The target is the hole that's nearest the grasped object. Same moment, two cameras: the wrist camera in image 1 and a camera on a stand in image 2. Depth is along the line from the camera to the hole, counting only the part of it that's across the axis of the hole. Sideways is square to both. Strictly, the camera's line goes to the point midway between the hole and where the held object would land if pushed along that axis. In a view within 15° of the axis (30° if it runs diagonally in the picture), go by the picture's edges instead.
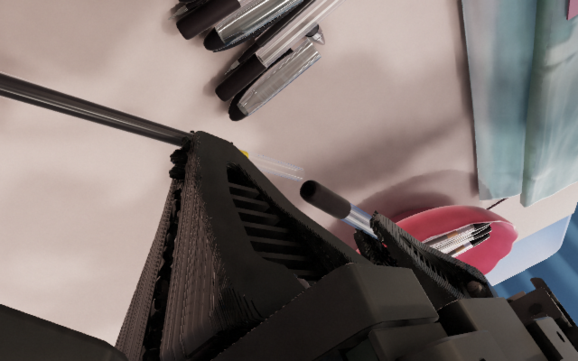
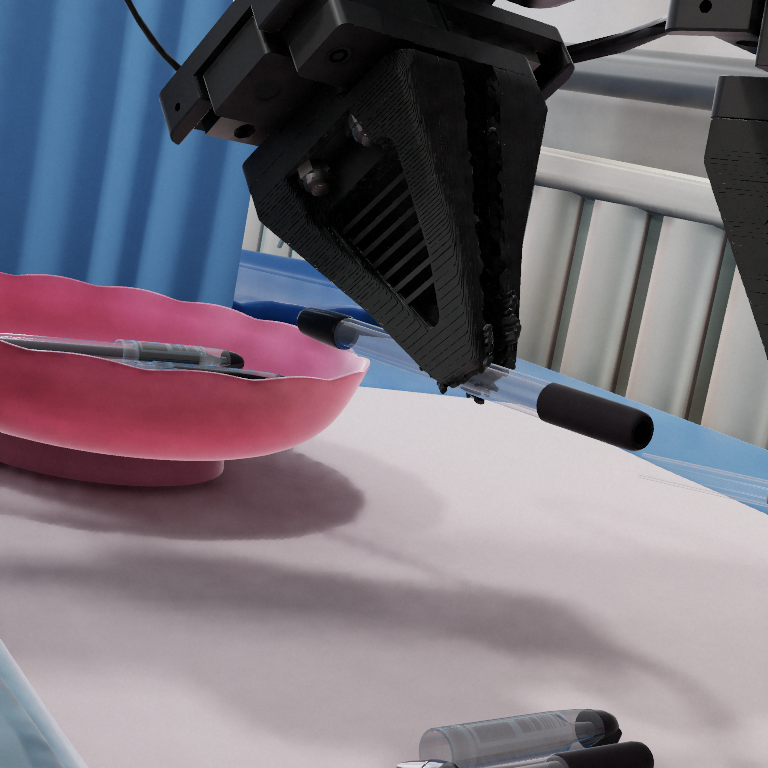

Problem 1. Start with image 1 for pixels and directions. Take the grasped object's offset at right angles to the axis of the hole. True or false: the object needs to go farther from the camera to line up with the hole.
False
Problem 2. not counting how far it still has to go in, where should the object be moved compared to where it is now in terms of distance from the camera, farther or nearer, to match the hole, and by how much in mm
nearer, 5.8 mm
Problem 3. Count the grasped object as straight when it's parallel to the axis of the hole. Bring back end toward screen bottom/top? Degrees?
Toward screen top, 10°
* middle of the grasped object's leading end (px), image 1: (300, 174)
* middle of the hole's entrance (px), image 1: (308, 189)
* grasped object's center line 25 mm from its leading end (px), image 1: (256, 161)
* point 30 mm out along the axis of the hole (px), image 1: (259, 160)
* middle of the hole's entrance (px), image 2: (641, 432)
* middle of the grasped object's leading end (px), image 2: (641, 465)
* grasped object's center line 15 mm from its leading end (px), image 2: (702, 479)
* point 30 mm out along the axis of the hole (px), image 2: (753, 476)
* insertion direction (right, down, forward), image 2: [-0.64, -0.28, 0.71]
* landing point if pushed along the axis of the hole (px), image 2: (633, 461)
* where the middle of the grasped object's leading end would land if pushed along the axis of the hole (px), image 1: (303, 176)
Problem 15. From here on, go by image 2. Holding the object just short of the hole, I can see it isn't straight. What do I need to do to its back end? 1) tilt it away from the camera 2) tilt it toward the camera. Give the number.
2
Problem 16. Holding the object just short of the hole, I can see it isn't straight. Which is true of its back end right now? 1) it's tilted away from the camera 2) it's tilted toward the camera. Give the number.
1
